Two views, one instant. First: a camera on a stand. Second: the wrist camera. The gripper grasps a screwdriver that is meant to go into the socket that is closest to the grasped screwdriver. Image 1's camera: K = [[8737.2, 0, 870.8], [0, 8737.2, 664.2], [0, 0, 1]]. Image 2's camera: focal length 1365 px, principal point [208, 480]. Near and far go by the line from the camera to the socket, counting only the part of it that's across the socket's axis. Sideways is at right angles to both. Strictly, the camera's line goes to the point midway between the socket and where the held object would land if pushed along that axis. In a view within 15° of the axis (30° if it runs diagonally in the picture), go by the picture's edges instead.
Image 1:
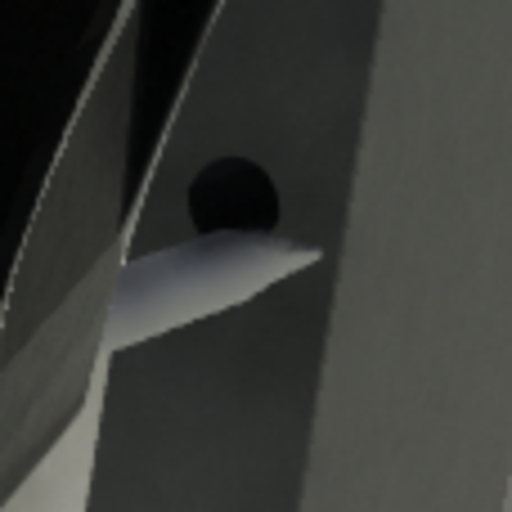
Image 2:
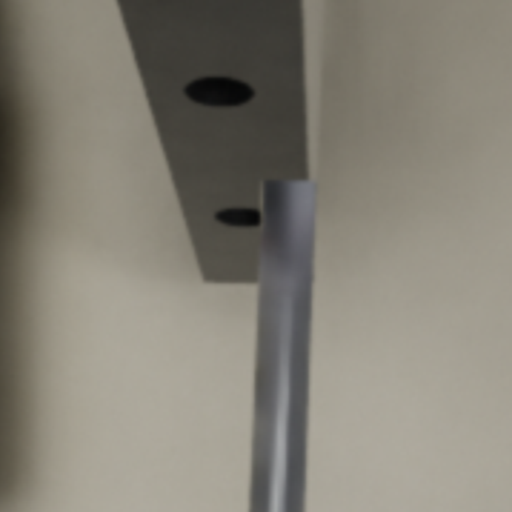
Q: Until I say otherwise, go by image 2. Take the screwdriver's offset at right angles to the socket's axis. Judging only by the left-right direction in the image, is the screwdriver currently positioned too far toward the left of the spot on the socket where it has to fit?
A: No
